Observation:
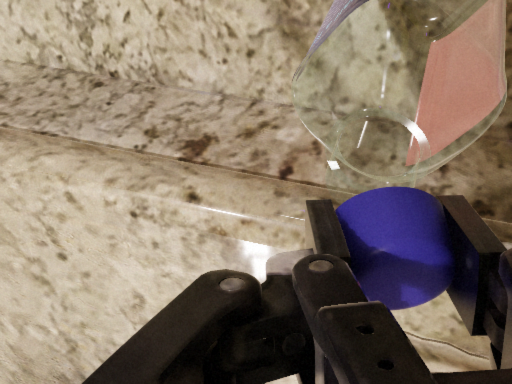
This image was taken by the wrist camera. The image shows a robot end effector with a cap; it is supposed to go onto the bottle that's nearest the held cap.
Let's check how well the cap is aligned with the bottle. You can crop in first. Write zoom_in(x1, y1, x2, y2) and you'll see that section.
zoom_in(232, 70, 512, 350)
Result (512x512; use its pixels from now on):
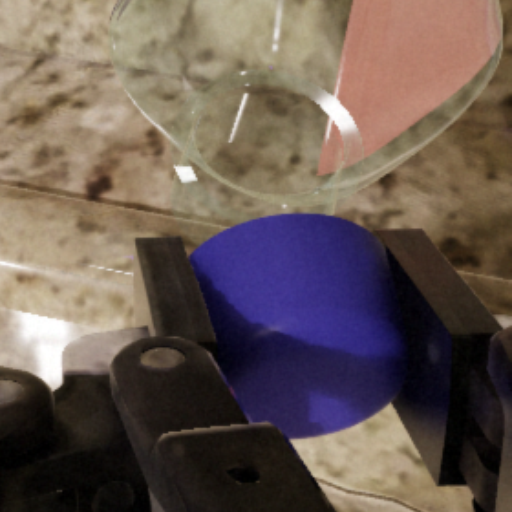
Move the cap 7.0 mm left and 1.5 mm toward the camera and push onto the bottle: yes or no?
No. Swing the cap's back end 19° left and 8° toward the camera, pivoting on its leading end. Then make that move, and guide it straight on.
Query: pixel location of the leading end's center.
(280, 279)
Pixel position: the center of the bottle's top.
(250, 207)
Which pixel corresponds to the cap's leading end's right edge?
(384, 278)
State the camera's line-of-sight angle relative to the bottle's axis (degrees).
40°
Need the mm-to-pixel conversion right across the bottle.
6.5
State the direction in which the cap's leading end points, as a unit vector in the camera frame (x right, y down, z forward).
[-0.02, -0.76, 0.64]
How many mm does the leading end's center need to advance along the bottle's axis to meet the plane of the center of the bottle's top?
12.7 mm
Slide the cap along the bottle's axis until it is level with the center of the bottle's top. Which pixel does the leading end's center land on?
(292, 225)
